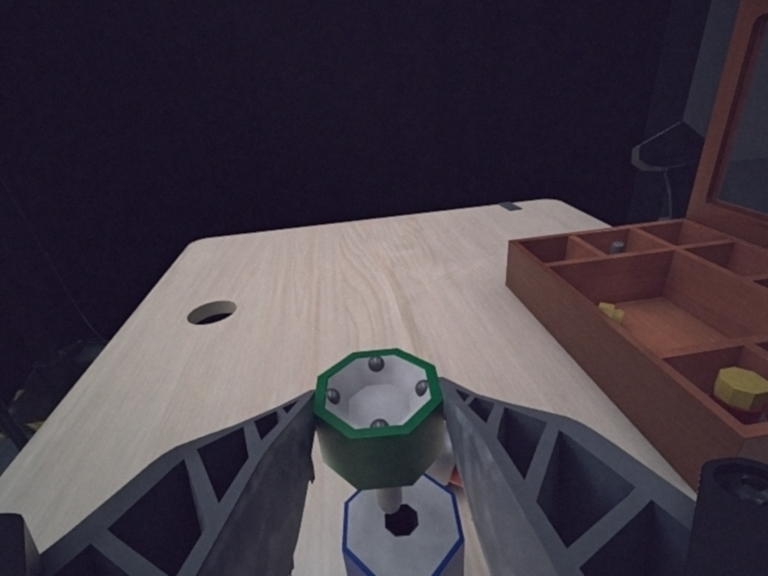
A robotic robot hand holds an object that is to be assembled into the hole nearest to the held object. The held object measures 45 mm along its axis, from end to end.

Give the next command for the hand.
Shift the object 2.9 mm right and 2.0 mm away from the camera. Then guide it straight in.
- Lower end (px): (390, 505)
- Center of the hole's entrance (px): (401, 519)
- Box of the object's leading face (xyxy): [379, 494, 401, 515]
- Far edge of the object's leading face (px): (389, 494)
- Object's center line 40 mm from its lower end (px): (378, 402)

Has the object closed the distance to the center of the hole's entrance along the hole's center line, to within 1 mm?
No
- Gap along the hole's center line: 10.3 mm
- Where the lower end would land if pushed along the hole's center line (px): (392, 526)
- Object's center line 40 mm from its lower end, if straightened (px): (379, 400)
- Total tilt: 1°
